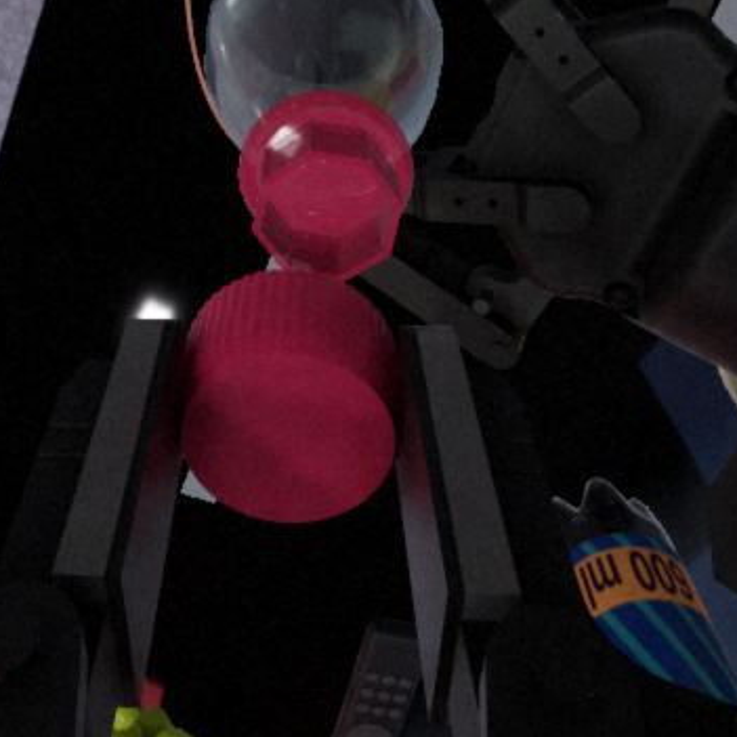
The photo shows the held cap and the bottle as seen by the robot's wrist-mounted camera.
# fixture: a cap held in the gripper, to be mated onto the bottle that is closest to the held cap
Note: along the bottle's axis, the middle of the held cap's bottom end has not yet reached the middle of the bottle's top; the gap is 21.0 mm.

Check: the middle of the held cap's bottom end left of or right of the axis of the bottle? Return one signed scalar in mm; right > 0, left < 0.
-5.7
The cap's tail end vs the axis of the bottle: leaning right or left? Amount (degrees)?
0.1 degrees left
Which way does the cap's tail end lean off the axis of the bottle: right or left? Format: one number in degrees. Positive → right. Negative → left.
-0.1
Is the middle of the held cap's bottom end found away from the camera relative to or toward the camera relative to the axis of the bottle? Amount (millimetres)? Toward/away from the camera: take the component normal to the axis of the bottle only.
11.2 mm away
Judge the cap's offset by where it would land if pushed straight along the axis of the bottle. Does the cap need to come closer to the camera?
Yes.
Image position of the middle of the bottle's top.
(327, 218)
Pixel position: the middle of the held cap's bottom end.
(290, 358)
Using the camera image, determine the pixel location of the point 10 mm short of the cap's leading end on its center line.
(288, 408)
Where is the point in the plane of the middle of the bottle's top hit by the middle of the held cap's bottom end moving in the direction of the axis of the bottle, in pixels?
(292, 276)
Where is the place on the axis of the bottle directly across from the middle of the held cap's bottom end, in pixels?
(330, 292)
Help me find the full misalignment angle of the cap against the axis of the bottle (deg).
0.3
